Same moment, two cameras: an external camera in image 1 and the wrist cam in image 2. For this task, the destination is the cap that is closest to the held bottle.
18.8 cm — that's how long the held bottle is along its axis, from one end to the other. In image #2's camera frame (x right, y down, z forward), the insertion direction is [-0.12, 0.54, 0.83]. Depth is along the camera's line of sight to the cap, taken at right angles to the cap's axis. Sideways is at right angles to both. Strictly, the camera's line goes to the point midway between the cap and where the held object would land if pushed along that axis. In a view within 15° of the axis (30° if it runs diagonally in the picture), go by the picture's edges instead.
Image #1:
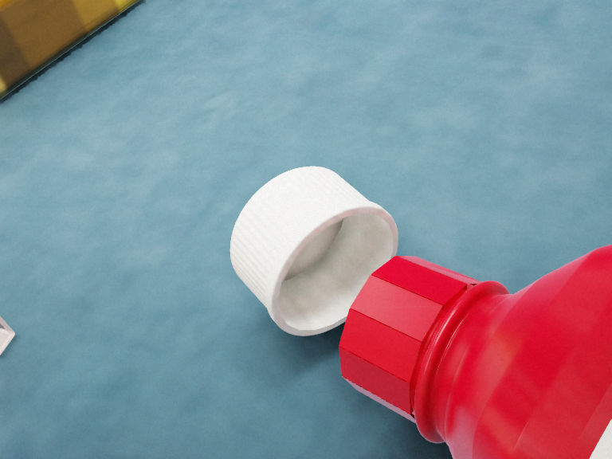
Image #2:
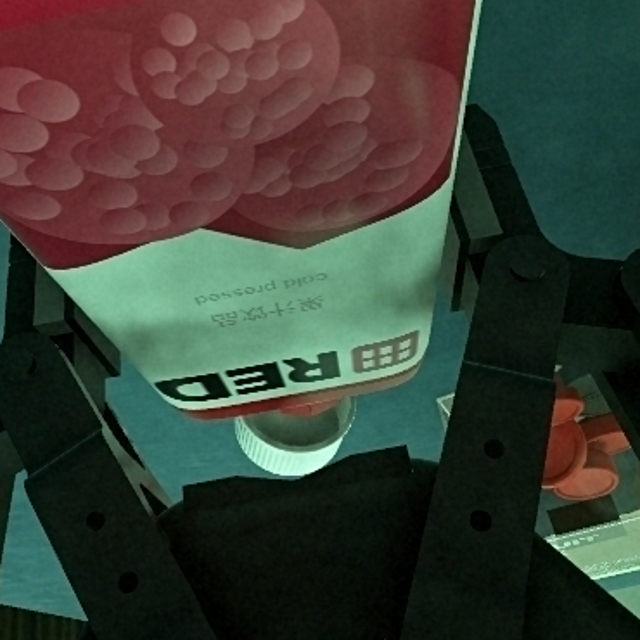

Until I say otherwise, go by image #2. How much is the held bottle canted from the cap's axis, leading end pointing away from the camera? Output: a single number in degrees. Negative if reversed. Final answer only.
12.6
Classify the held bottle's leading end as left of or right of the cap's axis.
left
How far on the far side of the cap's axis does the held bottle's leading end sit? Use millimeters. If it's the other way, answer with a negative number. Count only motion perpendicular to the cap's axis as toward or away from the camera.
1
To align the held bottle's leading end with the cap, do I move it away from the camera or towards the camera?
towards
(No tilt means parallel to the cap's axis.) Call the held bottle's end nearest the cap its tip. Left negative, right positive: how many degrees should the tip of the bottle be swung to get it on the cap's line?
-11.1°
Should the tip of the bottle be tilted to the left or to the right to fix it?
The tip should be tilted to the left.
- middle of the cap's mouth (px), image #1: [338, 274]
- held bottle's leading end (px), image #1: [386, 322]
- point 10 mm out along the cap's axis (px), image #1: [363, 298]
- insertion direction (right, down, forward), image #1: [-0.56, -0.53, 0.63]
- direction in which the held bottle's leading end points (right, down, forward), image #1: [-0.72, -0.29, 0.63]
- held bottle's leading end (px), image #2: [303, 362]
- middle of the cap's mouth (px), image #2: [296, 395]
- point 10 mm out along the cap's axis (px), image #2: [300, 380]
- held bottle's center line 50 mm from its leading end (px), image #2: [281, 286]
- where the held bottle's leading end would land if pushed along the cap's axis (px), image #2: [295, 390]
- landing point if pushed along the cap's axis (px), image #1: [339, 277]
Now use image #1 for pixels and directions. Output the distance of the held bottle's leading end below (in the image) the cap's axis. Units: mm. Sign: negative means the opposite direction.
0
